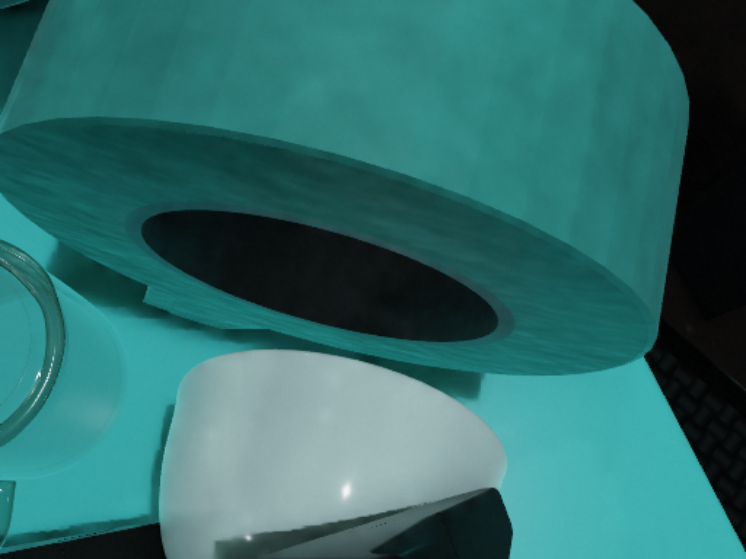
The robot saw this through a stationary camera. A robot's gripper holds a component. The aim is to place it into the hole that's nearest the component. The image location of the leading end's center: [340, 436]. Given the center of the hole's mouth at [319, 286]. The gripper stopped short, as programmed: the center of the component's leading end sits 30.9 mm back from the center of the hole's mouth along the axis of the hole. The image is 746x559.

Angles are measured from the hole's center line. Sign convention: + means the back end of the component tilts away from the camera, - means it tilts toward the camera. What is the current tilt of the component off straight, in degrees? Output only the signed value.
-19
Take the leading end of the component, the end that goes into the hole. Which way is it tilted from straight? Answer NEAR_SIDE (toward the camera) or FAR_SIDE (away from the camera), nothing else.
FAR_SIDE
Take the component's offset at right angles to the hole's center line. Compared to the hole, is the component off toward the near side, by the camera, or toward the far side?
Toward the far side, 20.2 mm.
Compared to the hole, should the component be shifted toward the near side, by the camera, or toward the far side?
Toward the near side, 20.2 mm.
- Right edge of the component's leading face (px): [499, 478]
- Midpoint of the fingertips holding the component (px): [364, 511]
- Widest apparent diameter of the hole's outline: 368 px
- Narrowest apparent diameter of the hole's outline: 91 px
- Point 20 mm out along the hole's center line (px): [297, 368]
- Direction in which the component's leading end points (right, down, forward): [0.20, -0.80, 0.57]
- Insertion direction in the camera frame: [0.24, -0.93, 0.27]
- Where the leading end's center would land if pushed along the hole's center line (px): [369, 319]
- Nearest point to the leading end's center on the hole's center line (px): [284, 415]
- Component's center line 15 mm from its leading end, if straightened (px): [324, 496]
